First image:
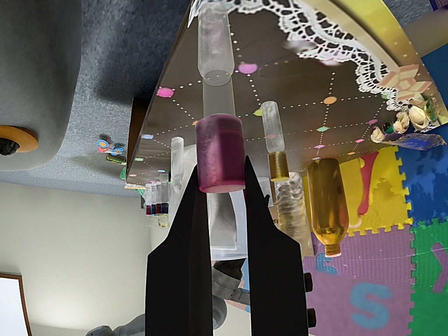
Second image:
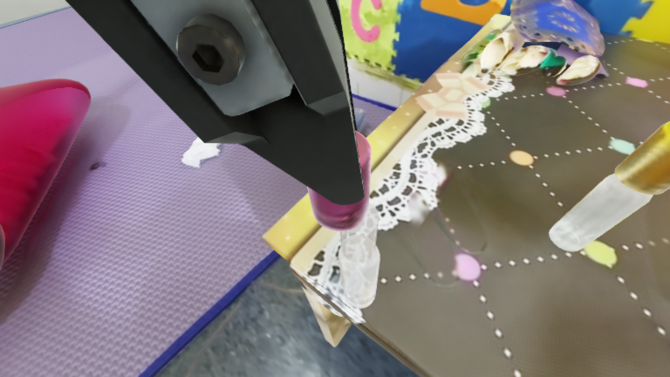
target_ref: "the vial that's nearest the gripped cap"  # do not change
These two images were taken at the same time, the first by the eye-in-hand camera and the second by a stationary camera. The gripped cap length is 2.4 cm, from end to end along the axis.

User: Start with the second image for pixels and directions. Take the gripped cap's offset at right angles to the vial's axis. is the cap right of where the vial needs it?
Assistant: no
